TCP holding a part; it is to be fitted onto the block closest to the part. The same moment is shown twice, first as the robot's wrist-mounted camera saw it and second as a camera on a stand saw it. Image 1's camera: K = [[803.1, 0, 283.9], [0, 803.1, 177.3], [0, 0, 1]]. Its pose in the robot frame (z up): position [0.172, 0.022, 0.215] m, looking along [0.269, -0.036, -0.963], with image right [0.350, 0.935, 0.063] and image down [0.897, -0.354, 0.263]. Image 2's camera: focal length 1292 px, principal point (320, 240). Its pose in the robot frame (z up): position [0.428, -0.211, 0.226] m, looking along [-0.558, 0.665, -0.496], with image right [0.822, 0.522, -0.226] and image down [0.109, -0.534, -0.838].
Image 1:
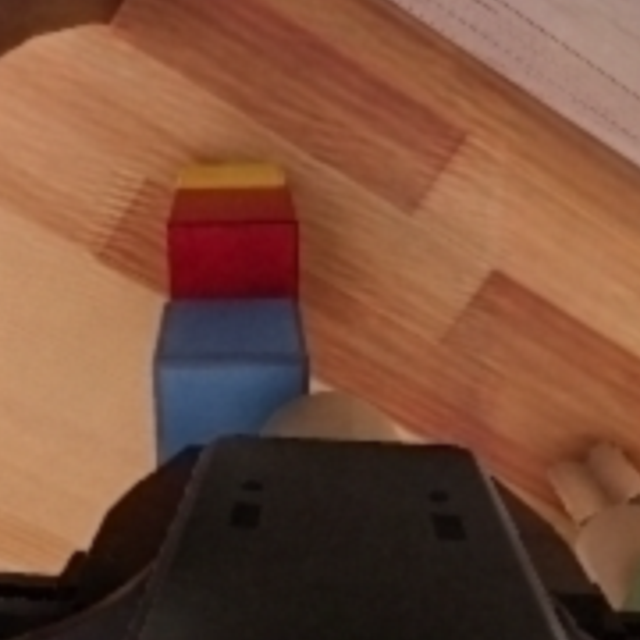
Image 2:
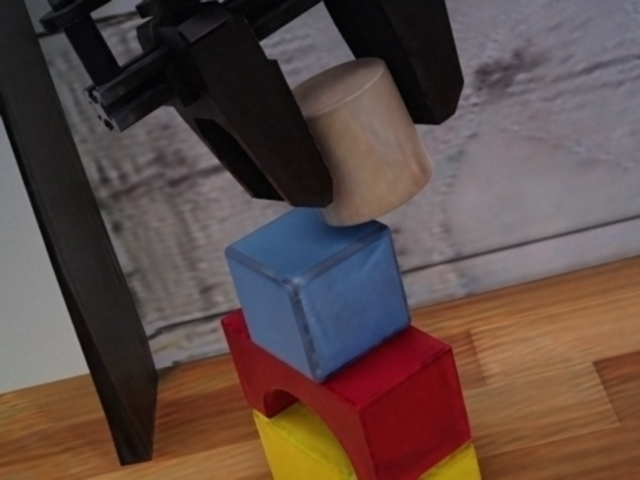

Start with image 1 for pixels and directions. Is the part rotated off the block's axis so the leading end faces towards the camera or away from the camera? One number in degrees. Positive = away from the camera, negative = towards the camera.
12

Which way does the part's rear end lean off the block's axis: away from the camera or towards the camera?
Towards

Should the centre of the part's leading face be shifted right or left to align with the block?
Left

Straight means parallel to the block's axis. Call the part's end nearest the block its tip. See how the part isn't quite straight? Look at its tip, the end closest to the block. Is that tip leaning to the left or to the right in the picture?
Right

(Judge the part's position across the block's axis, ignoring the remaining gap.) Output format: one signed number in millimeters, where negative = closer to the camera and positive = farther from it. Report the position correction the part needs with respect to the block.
-7.9

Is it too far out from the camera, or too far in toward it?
Too far out from the camera, 7.9 mm.

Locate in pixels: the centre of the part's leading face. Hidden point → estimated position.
(329, 464)

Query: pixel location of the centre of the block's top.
(232, 426)

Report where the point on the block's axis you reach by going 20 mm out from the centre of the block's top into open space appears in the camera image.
(232, 492)

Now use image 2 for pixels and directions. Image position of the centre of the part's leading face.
(377, 193)

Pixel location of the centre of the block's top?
(304, 235)

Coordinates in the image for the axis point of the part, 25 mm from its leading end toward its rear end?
(333, 102)

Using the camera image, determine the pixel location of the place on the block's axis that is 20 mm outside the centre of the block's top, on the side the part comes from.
(284, 162)

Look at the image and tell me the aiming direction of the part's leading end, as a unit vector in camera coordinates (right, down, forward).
[0.42, 0.82, 0.38]

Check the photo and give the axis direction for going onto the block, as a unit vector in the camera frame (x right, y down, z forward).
[0.23, 0.84, 0.50]

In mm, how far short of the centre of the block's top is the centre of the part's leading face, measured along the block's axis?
4.0 mm

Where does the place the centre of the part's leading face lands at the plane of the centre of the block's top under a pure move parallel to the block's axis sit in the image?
(380, 207)

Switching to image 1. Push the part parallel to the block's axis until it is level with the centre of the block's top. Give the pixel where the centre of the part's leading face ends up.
(327, 451)
